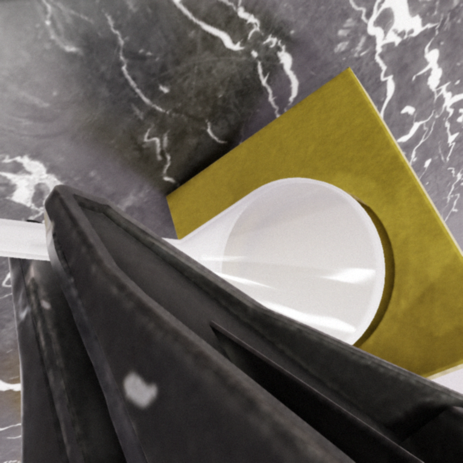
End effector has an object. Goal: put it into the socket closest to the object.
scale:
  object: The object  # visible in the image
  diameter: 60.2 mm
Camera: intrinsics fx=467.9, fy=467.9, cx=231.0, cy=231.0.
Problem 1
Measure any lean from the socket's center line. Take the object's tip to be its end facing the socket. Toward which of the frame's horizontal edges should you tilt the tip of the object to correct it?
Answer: Toward the bottom edge

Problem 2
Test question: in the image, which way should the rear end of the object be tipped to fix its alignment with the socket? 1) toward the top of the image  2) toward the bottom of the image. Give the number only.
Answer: 1

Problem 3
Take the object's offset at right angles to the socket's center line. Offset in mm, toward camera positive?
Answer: -0.7 mm

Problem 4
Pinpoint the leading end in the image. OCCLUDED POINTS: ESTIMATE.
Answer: (293, 269)

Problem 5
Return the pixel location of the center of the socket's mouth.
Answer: (301, 271)

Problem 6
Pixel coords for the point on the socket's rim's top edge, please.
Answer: (333, 186)

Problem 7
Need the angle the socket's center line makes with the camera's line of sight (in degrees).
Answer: 27

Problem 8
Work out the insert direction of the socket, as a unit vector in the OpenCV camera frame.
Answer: [0.55, 0.23, 0.80]

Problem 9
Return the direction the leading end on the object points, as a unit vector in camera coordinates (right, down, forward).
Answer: [0.58, 0.12, 0.81]

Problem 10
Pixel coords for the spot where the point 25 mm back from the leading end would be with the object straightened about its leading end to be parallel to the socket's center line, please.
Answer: (254, 254)
